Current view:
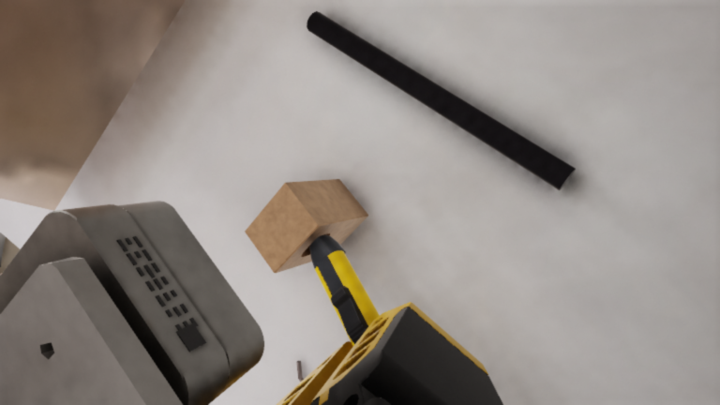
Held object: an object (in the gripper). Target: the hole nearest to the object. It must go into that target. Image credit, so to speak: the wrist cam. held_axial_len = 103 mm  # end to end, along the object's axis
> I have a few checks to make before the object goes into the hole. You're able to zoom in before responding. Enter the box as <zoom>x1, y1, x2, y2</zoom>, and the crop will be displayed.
<zoom>280, 200, 430, 350</zoom>
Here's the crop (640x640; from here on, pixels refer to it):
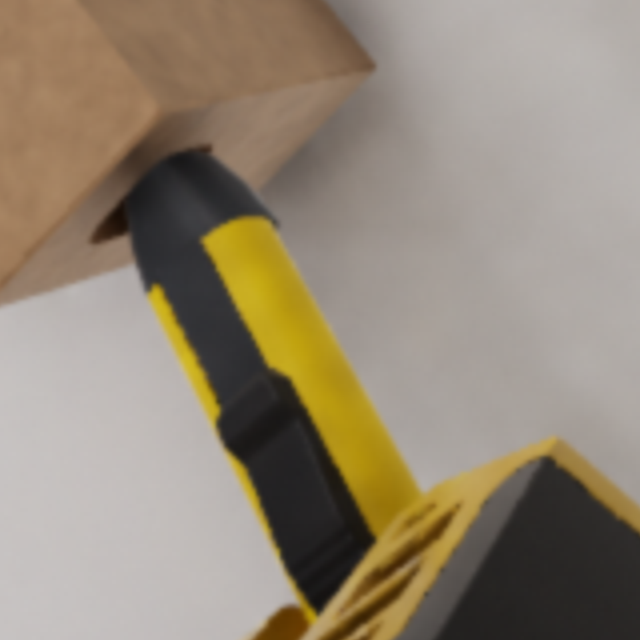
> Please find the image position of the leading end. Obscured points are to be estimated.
[168, 176]
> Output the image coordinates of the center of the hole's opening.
[150, 194]
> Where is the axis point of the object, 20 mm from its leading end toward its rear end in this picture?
[257, 344]
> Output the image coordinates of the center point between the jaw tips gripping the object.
[392, 596]
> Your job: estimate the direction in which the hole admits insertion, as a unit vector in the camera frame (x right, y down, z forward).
[-0.61, -0.75, 0.28]
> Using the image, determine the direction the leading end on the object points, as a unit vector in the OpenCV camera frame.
[-0.46, -0.76, 0.46]
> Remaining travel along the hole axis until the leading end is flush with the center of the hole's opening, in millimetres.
2.2 mm
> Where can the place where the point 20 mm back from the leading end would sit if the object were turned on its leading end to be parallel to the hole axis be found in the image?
[289, 335]
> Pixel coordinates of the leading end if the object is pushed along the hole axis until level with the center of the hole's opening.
[155, 159]
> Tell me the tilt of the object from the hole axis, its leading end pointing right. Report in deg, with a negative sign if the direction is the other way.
8
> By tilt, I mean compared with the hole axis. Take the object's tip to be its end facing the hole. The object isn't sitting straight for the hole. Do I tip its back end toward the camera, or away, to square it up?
Away
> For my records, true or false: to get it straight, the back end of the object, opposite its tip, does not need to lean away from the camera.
False
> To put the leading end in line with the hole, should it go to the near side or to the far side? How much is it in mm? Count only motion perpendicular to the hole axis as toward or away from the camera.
9.6 mm to the far side
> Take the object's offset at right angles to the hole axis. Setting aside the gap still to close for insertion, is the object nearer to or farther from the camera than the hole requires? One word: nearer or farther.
nearer
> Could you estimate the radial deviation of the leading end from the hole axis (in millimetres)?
10.0
